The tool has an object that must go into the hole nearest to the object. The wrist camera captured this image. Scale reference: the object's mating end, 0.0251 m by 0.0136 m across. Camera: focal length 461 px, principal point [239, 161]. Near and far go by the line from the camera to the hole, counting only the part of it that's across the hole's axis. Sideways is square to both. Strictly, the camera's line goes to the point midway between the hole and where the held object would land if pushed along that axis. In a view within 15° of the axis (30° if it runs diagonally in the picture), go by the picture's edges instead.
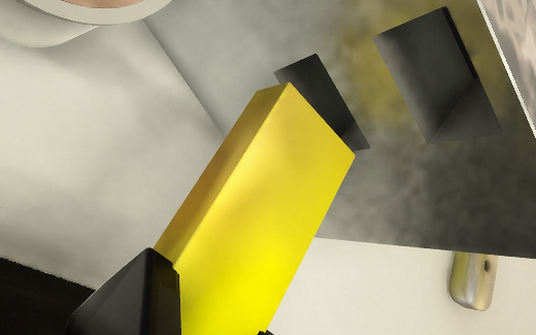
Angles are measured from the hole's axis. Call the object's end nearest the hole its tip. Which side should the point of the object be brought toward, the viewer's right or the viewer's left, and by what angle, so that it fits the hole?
The viewer's right, 11°
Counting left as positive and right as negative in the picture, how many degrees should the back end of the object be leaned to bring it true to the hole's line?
11°
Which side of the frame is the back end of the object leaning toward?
Right
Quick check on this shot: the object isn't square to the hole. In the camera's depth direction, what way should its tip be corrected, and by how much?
Away from the camera, 8°
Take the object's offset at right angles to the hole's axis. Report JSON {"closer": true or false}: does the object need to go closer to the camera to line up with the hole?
{"closer": false}
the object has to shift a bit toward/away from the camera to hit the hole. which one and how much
away, 4 mm
